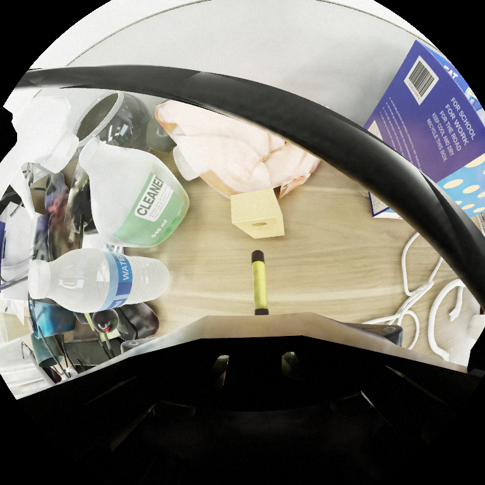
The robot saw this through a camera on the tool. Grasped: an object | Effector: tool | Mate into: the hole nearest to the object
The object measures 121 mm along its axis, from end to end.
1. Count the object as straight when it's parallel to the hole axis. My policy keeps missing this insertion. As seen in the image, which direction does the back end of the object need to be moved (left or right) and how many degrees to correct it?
Right, 2.2 degrees
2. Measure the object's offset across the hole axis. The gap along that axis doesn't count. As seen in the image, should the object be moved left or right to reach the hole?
Right
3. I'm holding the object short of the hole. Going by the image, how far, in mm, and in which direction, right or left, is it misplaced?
4.2 mm, left
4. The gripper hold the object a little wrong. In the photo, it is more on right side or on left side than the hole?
Left side
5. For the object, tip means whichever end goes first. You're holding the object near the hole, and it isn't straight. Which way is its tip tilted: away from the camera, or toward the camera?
away
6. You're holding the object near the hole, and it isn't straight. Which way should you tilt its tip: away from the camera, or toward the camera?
toward
